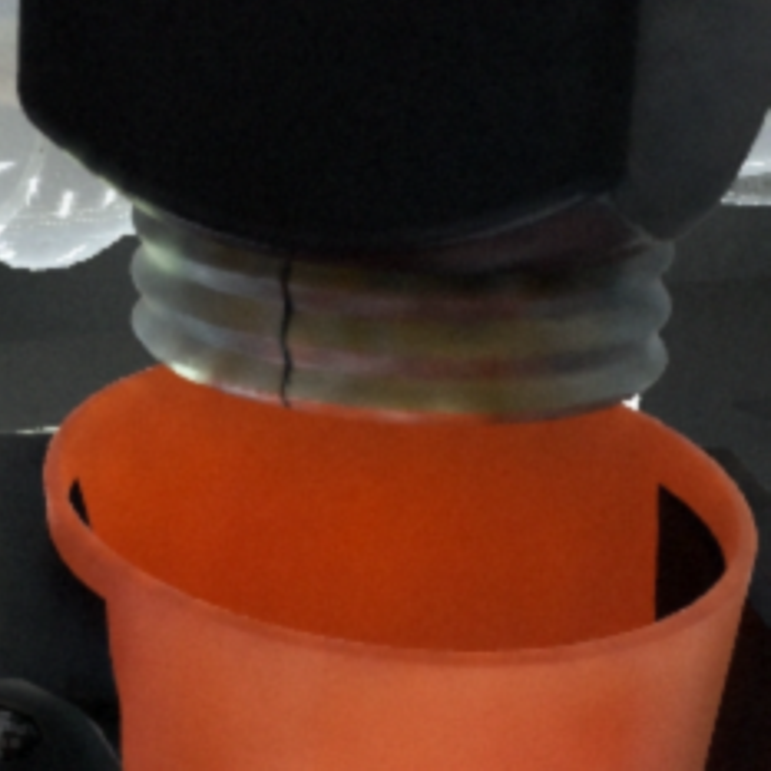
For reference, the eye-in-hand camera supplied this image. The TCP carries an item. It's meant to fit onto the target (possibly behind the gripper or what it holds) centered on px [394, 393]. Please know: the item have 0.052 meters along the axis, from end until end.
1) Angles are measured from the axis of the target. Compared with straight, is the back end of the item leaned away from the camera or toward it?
Away from the camera
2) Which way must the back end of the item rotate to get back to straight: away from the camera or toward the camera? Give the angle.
Toward the camera, 8°
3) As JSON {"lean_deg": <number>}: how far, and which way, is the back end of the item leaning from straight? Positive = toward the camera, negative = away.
{"lean_deg": -8}
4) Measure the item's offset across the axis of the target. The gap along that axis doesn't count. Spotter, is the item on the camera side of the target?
Yes
